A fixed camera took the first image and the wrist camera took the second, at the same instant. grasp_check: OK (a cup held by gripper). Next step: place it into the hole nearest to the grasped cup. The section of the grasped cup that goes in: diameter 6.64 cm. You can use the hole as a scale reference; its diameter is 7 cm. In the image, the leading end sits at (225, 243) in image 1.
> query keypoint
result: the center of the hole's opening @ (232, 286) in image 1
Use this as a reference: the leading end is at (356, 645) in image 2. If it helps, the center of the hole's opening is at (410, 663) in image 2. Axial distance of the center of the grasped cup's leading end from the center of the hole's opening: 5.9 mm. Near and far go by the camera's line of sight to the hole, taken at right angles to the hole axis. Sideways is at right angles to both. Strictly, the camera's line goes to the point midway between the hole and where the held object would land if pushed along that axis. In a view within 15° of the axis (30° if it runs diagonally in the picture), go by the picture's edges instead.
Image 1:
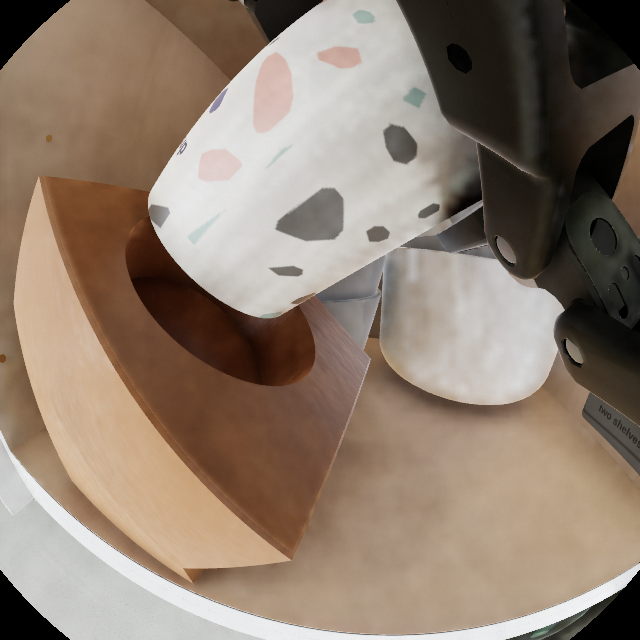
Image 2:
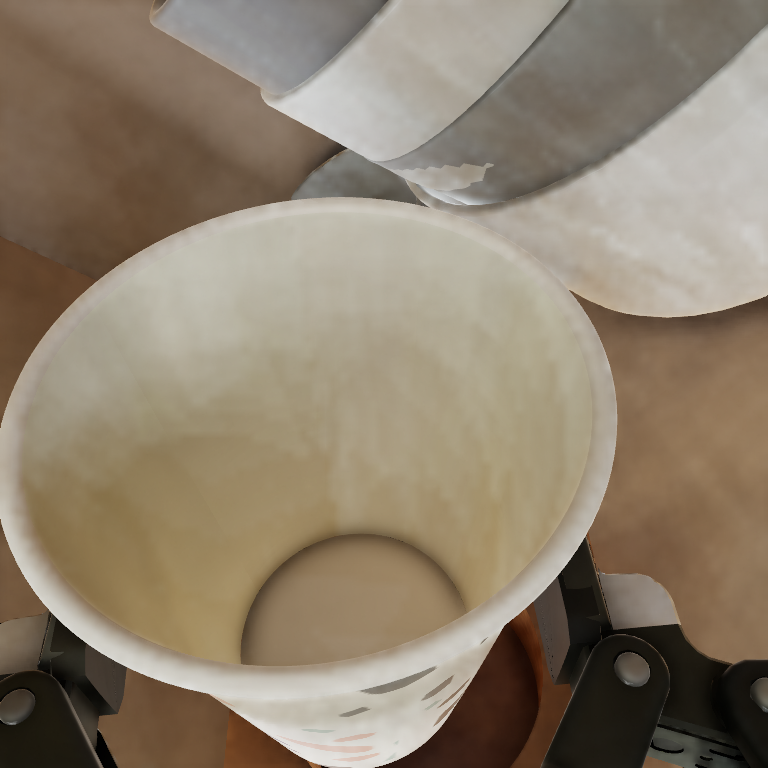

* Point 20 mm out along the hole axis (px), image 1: (274, 238)
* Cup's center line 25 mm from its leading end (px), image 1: (282, 190)
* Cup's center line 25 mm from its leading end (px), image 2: (350, 608)
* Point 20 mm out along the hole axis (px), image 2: (401, 638)
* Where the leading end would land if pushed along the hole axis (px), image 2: (360, 653)
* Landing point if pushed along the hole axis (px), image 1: (215, 256)
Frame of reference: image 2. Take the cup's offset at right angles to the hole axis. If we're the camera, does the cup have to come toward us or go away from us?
toward us
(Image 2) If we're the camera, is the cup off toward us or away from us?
away from us
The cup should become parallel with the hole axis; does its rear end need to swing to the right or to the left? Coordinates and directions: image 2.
Left
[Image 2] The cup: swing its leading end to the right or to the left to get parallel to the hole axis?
Right
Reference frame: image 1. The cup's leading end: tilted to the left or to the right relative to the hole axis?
Left
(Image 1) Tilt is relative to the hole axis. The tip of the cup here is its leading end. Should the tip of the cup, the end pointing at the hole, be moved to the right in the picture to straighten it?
Yes
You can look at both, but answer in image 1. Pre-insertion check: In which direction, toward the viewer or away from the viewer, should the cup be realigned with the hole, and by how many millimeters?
Toward the viewer, 9.3 mm
